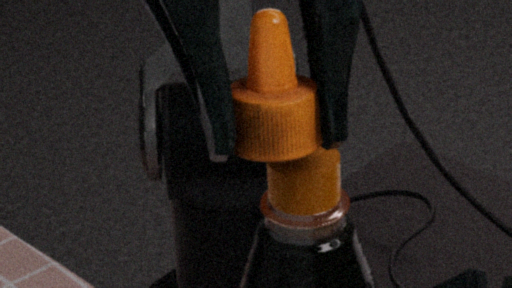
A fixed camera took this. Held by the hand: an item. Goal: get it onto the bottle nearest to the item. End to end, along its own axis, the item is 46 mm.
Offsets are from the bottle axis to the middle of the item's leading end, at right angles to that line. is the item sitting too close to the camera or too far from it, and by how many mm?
too close to the camera, 10.7 mm
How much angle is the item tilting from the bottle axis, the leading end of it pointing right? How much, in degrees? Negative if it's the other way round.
1
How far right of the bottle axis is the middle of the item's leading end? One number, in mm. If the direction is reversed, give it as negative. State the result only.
-9.3
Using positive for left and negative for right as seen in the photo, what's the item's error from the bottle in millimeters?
+9.3 mm
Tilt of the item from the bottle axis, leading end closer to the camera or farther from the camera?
closer
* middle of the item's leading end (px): (275, 143)
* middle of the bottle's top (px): (303, 157)
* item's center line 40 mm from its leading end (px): (269, 27)
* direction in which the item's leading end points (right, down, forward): [0.05, 0.92, 0.40]
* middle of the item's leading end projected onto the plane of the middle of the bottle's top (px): (276, 174)
